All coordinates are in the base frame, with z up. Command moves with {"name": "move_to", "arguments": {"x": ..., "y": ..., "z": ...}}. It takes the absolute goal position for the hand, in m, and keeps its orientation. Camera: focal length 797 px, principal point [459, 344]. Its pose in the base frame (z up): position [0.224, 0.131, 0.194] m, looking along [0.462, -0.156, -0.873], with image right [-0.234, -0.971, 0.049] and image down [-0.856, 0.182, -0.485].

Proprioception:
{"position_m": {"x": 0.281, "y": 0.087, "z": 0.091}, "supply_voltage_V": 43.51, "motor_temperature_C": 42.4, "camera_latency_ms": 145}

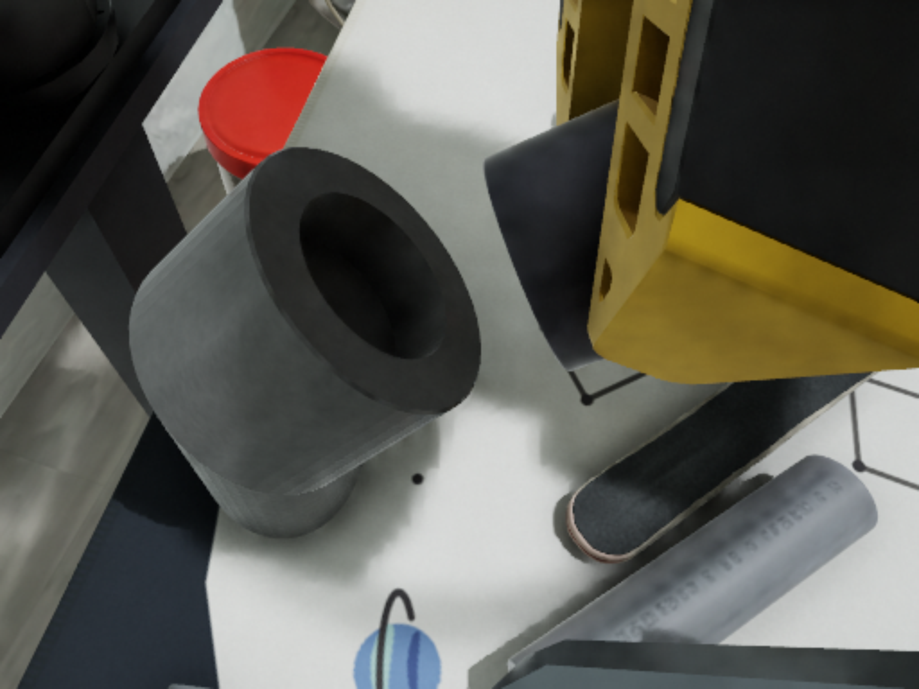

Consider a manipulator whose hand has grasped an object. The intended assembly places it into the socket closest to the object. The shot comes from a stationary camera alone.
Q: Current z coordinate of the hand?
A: 0.091 m
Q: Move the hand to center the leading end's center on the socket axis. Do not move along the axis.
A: {"name": "move_to", "arguments": {"x": 0.306, "y": 0.080, "z": 0.084}}
